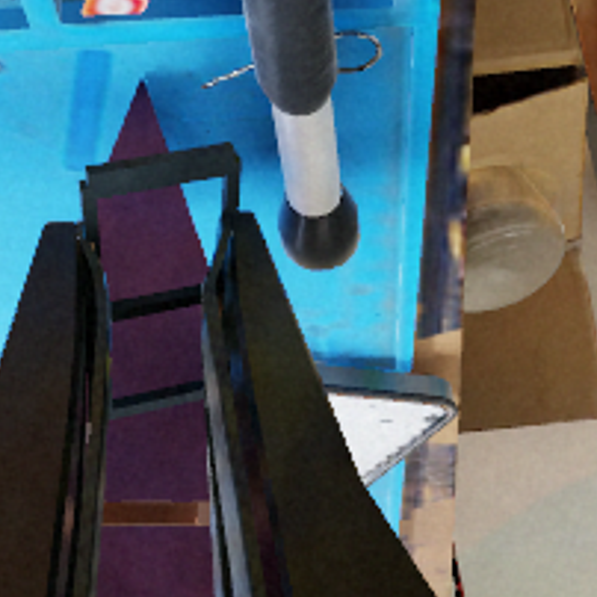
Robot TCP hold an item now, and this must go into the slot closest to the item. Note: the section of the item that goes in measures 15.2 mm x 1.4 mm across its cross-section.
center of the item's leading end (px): (163, 402)
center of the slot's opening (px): (133, 513)
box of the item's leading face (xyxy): [97, 384, 228, 422]
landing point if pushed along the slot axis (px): (161, 492)
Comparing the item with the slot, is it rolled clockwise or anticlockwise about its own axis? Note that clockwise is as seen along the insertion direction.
anticlockwise
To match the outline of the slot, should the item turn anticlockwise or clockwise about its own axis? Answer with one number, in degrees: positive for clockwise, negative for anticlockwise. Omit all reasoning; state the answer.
15
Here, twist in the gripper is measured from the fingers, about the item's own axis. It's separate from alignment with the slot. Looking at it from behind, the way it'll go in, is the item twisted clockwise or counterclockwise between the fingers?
counterclockwise
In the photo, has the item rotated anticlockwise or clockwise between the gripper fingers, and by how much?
It has rotated 14° anticlockwise between the fingers.
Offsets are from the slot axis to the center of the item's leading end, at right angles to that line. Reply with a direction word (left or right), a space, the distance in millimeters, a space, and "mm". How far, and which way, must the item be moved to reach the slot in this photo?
left 4 mm
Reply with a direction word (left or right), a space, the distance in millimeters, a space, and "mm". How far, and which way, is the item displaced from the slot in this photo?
right 4 mm
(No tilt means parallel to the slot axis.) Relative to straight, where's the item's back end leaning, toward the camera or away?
It's leaning away from the camera.
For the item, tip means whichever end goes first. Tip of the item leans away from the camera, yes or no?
No
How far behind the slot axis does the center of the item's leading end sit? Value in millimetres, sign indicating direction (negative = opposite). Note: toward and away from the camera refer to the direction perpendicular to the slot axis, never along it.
2
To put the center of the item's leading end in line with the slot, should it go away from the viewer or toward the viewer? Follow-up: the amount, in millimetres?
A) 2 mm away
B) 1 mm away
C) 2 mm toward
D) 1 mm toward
C
